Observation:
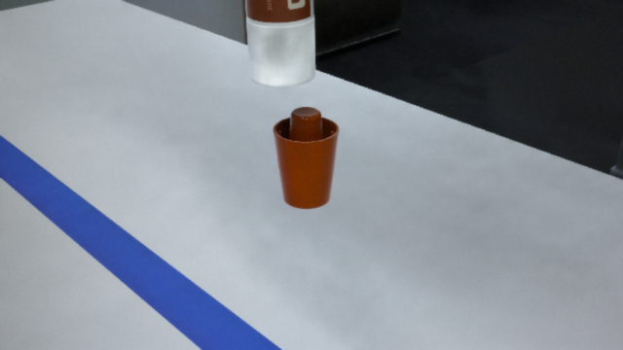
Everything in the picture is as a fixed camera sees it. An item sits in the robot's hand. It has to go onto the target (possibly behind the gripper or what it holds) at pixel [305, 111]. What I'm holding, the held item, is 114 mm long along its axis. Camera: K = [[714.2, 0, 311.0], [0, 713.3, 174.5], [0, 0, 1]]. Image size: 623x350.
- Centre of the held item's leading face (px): x=282, y=75
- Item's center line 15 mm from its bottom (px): x=280, y=21
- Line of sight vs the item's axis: 68°
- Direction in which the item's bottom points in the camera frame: [0.02, 0.87, 0.49]
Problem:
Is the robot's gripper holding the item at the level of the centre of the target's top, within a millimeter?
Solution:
No
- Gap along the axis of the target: 13.2 mm
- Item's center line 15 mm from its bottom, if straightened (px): x=281, y=20
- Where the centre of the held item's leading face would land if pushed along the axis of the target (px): x=284, y=119
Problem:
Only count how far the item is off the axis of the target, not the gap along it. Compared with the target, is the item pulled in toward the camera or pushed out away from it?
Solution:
Pulled in
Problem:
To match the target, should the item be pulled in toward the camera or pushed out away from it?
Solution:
Pushed out
